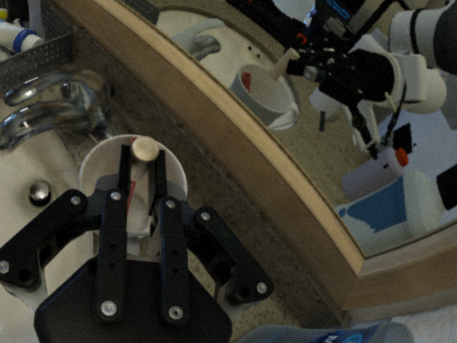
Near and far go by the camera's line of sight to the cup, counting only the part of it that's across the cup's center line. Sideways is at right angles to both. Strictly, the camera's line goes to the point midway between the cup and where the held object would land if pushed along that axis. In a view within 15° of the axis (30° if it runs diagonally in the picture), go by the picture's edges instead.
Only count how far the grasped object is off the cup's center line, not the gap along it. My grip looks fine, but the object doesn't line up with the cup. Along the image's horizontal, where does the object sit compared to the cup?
To the left of it.
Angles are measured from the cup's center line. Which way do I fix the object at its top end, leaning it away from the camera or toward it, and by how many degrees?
Away from the camera, 10°
